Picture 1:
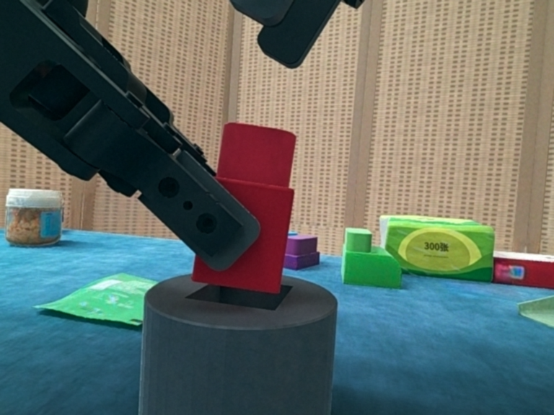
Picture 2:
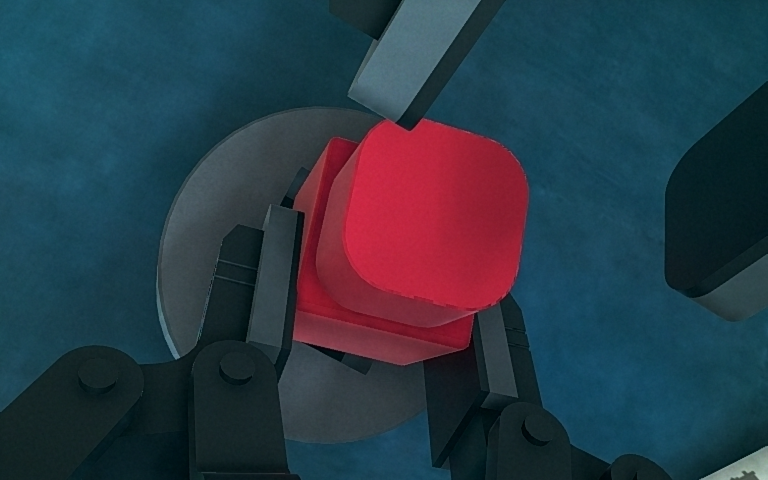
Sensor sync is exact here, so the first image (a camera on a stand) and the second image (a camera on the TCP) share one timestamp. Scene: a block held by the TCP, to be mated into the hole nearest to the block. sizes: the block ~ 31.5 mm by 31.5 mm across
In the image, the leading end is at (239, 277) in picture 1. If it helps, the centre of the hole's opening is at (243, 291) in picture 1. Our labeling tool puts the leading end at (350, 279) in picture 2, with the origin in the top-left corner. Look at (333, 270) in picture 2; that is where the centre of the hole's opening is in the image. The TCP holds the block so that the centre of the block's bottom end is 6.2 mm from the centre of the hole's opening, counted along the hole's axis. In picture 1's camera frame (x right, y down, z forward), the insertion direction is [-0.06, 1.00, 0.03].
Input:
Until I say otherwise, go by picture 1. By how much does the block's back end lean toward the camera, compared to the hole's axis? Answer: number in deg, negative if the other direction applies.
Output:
-1

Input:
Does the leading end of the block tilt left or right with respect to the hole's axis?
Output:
left

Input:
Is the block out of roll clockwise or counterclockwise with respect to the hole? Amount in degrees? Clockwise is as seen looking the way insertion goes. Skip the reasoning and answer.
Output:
counterclockwise, 14 degrees

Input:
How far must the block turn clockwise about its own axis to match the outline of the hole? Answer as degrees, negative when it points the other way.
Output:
14

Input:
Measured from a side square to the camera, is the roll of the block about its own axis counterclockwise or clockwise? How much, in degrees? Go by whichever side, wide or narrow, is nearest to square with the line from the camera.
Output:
clockwise, 4 degrees

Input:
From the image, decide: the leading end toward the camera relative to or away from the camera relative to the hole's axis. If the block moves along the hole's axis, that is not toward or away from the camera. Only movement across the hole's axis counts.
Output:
toward

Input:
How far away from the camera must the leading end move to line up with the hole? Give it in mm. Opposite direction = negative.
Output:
2.8
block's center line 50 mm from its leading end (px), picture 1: (258, 153)
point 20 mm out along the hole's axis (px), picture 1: (246, 242)
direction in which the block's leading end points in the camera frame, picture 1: [-0.15, 0.99, 0.01]
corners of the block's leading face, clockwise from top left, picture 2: (296, 192), (431, 229), (406, 366), (263, 333)
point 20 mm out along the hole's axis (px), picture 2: (354, 260)
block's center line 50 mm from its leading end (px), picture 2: (423, 223)
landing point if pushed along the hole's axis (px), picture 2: (344, 281)
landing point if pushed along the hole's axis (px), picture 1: (238, 293)

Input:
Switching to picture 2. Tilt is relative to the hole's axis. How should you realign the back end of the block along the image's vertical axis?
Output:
Tilt it down

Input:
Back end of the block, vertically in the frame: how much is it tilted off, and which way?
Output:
5°, up

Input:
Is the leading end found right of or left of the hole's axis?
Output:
right

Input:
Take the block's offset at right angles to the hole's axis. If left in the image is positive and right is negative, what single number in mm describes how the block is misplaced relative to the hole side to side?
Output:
-2.5 mm
